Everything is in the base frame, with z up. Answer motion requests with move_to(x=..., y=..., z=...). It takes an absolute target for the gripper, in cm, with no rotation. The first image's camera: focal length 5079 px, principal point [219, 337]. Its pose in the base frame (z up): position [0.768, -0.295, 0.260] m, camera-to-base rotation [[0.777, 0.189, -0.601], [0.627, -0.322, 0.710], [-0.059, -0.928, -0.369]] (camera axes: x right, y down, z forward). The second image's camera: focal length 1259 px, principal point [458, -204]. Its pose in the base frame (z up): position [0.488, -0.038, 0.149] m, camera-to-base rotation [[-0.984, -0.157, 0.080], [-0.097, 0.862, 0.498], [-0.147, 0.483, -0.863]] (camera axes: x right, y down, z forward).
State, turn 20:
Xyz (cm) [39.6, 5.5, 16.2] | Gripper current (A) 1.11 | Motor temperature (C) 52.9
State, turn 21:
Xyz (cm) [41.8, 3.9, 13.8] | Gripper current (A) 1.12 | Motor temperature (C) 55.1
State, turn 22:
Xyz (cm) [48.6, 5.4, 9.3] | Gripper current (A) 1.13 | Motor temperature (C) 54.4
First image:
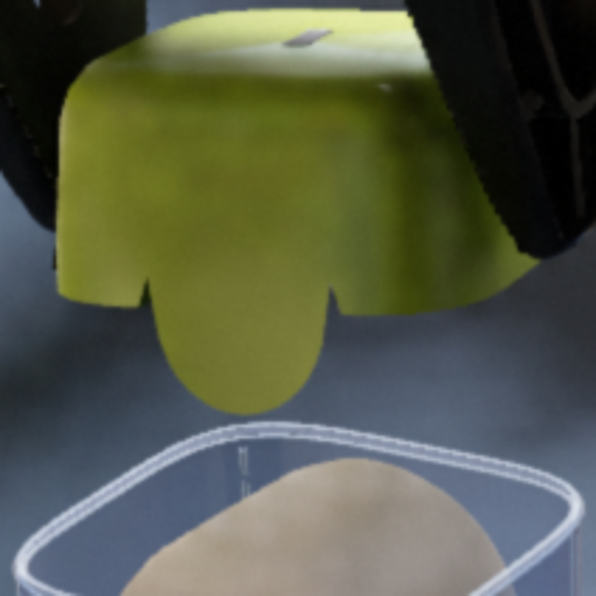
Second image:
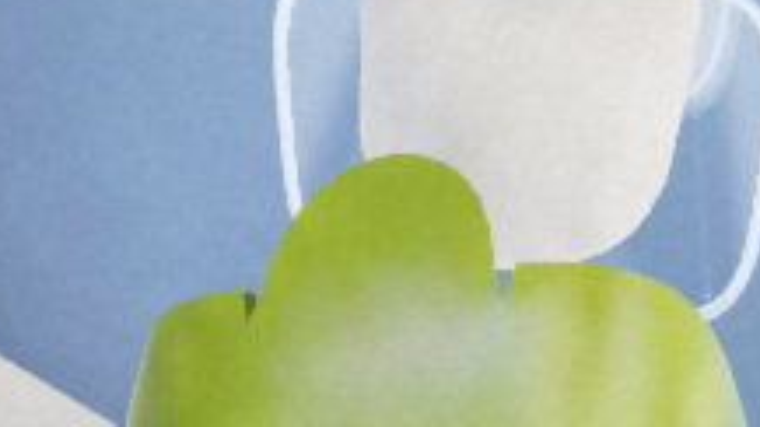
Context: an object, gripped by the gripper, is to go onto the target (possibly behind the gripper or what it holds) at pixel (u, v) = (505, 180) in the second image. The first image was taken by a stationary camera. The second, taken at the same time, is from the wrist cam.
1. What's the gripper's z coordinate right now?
9.3

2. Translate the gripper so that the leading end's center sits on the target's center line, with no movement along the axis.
move_to(x=48.5, y=5.2, z=9.3)

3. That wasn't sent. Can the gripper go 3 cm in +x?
move_to(x=51.6, y=5.4, z=9.3)
